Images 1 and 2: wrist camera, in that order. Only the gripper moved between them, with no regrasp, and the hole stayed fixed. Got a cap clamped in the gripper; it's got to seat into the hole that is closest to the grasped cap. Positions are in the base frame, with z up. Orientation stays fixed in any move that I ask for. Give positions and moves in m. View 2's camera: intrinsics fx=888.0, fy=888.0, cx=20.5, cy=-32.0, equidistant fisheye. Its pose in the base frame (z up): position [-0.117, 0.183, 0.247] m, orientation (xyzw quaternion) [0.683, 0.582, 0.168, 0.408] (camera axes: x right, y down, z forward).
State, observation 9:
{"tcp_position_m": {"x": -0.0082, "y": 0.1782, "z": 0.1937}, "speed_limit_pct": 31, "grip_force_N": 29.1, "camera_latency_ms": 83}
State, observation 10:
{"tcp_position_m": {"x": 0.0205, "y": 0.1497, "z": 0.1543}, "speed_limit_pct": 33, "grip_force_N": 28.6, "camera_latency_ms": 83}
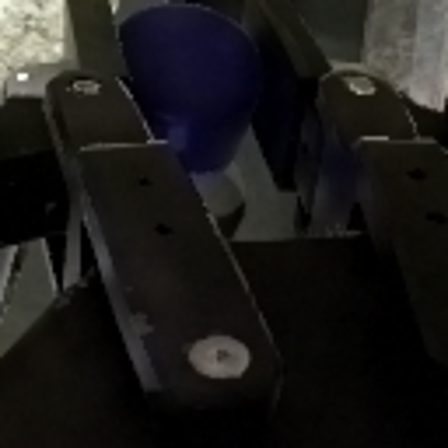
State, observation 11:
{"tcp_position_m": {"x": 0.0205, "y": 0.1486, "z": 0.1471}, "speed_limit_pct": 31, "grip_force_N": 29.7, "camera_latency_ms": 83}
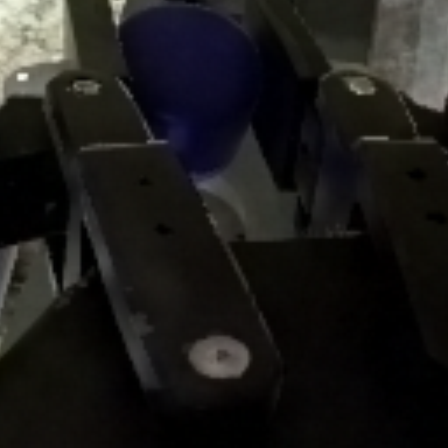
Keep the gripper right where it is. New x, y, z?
{"x": 0.0205, "y": 0.1486, "z": 0.1471}
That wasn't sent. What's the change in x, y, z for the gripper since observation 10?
{"x": 0.0000, "y": -0.0011, "z": -0.0072}
